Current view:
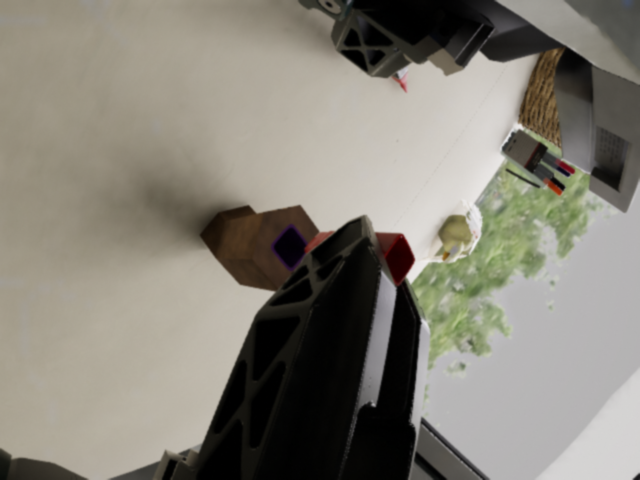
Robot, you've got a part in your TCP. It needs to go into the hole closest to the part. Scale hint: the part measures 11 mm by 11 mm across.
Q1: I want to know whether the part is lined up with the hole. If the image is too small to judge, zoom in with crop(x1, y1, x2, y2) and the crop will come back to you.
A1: crop(210, 160, 410, 360)
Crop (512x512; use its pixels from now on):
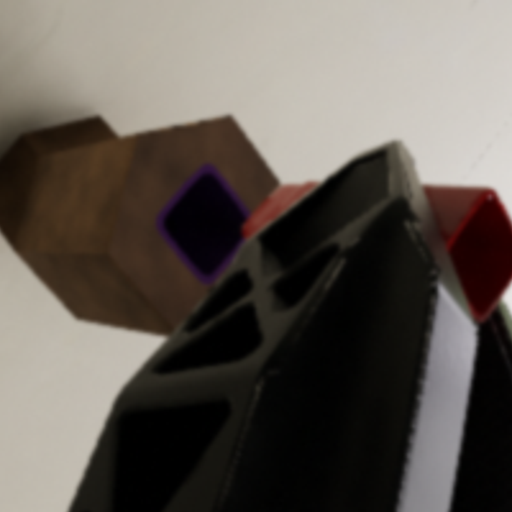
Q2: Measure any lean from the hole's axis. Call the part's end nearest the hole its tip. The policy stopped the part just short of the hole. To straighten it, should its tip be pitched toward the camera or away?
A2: Its tip should be pitched toward the camera.
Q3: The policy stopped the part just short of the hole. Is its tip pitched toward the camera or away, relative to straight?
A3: Its tip is pitched away from the camera.
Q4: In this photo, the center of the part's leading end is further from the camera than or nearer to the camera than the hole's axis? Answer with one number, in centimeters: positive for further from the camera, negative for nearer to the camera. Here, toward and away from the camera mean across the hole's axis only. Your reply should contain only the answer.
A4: -0.1
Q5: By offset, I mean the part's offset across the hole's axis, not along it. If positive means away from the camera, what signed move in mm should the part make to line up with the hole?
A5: +1 mm
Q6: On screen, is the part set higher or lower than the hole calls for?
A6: lower
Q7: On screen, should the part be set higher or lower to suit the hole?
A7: higher
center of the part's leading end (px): [277, 231]
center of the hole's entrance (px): [207, 224]
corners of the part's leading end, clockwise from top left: [281, 178], [318, 233], [273, 284], [233, 229]
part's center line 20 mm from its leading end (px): [382, 244]
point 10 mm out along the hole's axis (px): [247, 222]
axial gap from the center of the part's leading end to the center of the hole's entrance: 1.8 cm
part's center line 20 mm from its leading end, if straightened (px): [389, 228]
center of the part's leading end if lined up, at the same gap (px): [284, 221]
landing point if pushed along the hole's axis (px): [201, 233]
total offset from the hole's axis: 0.2 cm
